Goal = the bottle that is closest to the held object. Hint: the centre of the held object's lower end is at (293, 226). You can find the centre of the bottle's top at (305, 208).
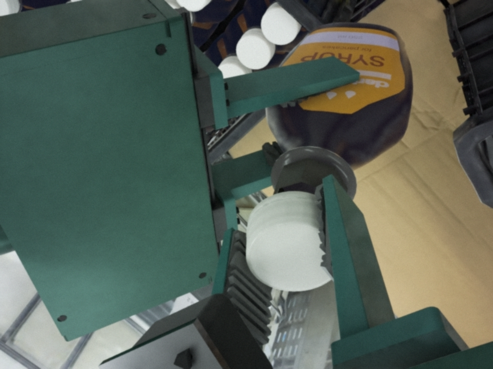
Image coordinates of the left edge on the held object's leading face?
(248, 218)
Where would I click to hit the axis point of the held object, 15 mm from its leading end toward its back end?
(294, 252)
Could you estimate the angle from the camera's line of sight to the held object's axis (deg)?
41°
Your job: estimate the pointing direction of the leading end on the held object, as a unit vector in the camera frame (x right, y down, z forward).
[0.05, -0.59, 0.80]
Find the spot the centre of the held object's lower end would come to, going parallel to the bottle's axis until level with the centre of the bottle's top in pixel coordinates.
(299, 206)
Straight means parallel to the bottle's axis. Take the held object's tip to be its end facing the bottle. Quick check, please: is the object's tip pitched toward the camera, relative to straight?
No
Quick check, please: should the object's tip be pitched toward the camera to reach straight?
Yes
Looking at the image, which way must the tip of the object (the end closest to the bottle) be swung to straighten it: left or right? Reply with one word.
right
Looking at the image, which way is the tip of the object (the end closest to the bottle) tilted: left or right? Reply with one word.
left
